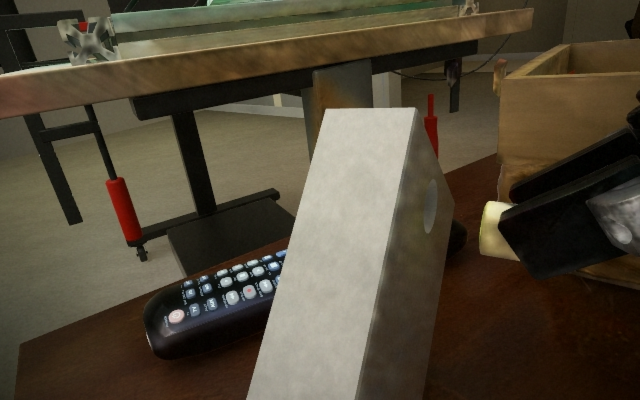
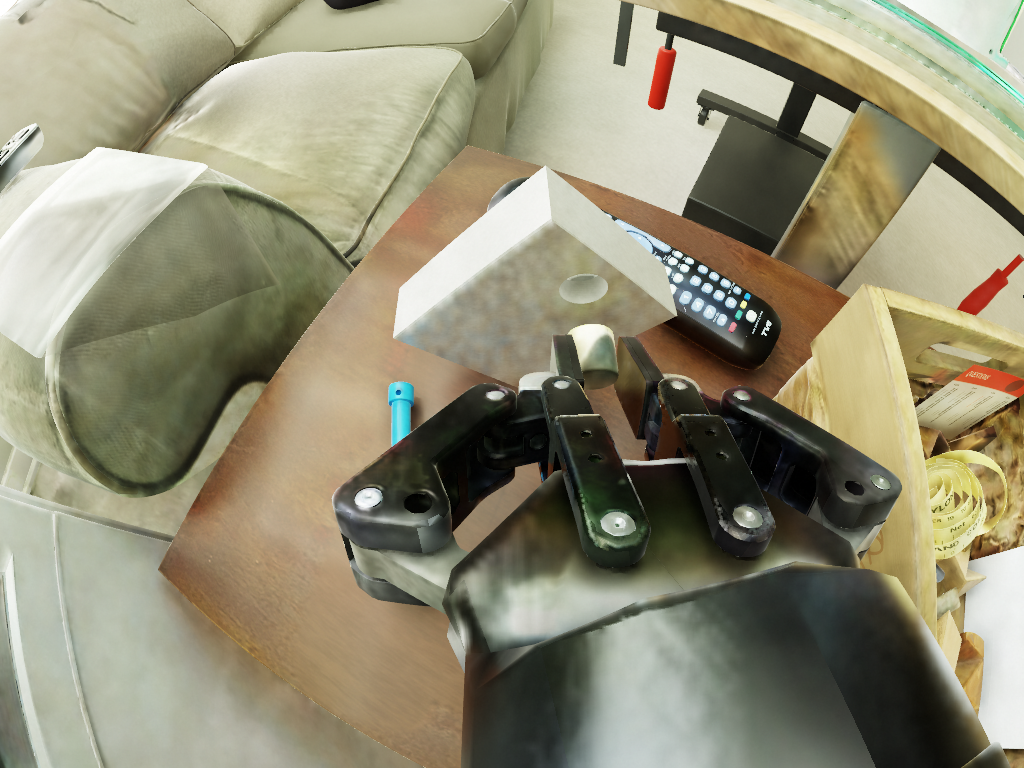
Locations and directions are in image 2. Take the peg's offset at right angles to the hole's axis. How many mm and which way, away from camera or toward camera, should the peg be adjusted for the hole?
6.7 mm toward the camera.
